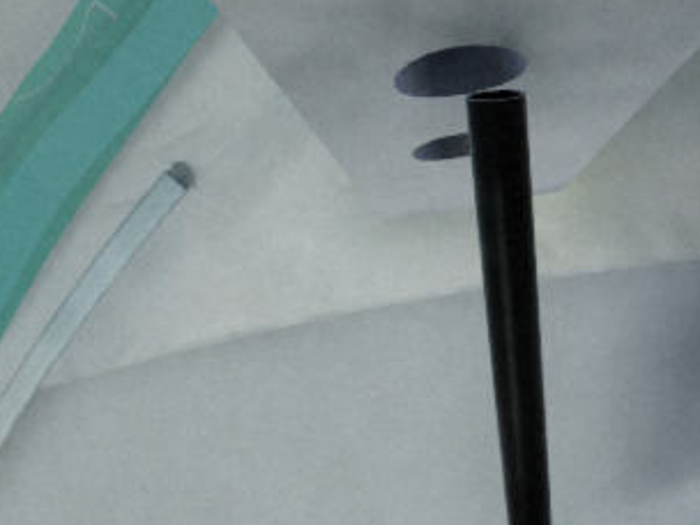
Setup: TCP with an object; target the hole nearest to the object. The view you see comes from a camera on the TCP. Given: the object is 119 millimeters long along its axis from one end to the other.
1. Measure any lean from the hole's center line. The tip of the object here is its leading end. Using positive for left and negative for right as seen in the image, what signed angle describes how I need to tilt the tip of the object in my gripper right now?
5°

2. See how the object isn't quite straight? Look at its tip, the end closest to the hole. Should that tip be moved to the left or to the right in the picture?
Left

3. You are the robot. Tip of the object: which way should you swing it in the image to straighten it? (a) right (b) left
b

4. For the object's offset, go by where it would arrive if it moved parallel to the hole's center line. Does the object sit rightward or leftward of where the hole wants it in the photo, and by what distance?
Rightward, 1.8 mm

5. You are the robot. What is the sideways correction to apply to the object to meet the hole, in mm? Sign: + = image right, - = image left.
-1.8 mm

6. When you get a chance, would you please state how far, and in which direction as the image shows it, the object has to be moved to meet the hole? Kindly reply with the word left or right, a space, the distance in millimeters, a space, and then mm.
left 1.8 mm

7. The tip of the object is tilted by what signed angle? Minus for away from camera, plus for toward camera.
+24°

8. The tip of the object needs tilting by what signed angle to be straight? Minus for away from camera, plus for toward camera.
-24°

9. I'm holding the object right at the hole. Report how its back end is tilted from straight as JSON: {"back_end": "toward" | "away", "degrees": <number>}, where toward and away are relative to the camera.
{"back_end": "away", "degrees": 24}
